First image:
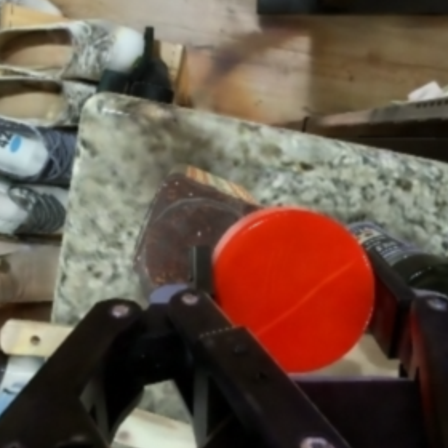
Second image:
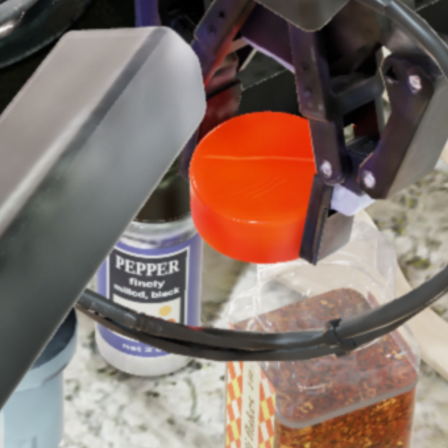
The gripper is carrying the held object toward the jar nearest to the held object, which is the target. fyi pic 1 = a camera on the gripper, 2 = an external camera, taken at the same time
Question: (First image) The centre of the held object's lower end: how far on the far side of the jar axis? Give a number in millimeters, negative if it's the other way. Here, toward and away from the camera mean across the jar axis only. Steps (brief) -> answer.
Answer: The first image: leading end at [281, 280], jar at [201, 271]
The second image: leading end at [268, 207], jar at [327, 261]
Let g be the gap along the axis, d the offset away from the first image's camera, and s the offset to the right in the first image
s ≈ 28.3 mm
In the first image it looks 3.5 mm out along the axis: 0.3 g + 0.92 d - 0.26 s = 3.5
In the second image it looks 17.9 mm out along the axis: 0.71 g + 0.65 d + 0.26 s = 17.9
Solving: g = 5.8 mm, d = 9.9 mm
=> 9.9

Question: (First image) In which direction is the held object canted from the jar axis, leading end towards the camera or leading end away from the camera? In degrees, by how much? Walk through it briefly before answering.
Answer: If it were straight, the held object would be seen about 21° from end-on
It's seen about 16° from end-on
Its rear end leans 21 - 16 = 5° towards the camera, so its leading end points away from the camera
=> Away, 5°

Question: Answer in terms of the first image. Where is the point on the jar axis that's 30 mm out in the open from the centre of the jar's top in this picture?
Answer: [202, 299]

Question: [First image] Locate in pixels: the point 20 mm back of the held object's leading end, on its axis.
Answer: [291, 293]

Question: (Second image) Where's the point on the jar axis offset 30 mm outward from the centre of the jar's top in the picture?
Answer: [332, 200]

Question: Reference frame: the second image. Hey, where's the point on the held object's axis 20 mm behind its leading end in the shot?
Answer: [267, 169]

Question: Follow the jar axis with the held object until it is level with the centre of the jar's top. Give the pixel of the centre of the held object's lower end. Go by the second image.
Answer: [268, 218]

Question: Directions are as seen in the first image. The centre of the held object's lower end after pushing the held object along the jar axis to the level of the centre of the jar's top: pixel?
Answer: [278, 275]

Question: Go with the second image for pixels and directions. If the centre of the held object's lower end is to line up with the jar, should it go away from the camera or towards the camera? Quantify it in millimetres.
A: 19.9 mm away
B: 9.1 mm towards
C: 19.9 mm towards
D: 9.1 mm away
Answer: C

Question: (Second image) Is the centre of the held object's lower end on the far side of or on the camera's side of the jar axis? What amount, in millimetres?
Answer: Far side, 19.9 mm

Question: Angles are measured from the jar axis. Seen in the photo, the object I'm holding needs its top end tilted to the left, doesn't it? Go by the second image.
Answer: No

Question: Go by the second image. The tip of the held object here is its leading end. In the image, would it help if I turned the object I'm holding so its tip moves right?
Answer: No

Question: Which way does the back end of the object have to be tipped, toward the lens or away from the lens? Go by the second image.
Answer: Away from the lens

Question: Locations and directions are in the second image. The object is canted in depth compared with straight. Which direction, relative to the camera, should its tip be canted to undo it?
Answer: Toward the camera
